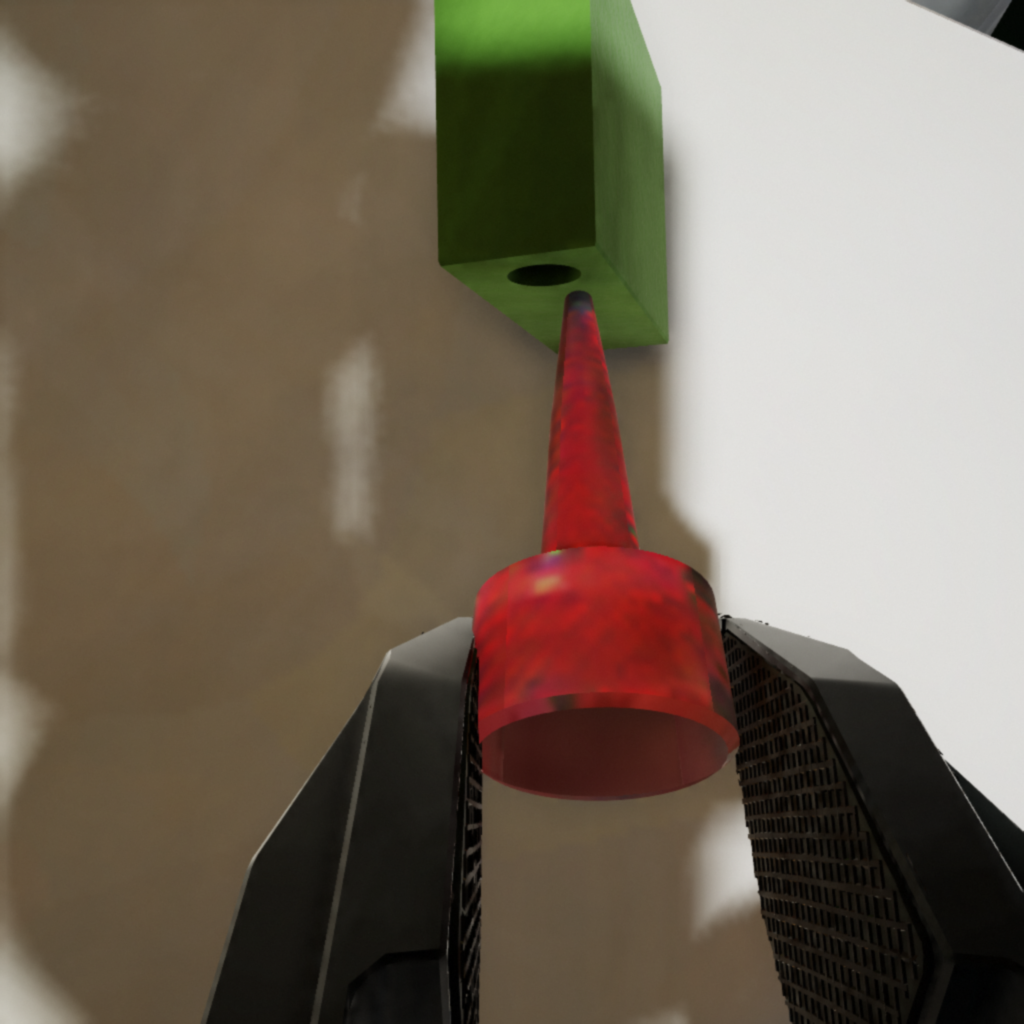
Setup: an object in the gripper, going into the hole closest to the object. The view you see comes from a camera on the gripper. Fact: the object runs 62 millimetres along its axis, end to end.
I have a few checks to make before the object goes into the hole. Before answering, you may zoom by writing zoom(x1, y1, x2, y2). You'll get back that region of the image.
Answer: zoom(370, 220, 690, 540)
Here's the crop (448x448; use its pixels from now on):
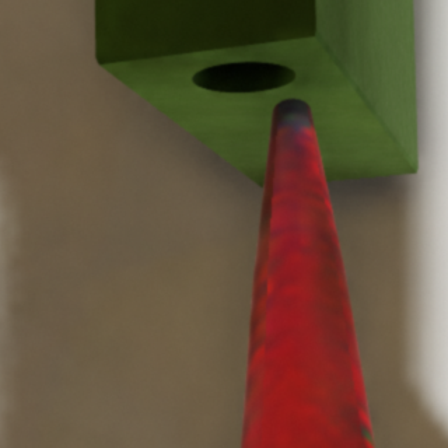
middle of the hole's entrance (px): [244, 78]
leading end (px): [291, 112]
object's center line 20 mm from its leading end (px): [300, 279]
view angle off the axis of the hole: 73°
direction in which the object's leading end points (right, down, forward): [0.00, -0.84, 0.54]
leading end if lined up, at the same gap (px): [244, 108]
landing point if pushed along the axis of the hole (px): [290, 82]
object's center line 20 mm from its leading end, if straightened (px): [296, 324]
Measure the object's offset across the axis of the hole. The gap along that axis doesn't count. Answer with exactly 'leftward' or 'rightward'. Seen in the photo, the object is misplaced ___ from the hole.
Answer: rightward
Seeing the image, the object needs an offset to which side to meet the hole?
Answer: The left
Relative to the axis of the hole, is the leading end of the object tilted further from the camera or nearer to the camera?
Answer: further
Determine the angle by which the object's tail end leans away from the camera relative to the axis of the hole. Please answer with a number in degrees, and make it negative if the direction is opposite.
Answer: -30
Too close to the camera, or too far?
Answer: Too far.
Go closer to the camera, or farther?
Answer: Closer.
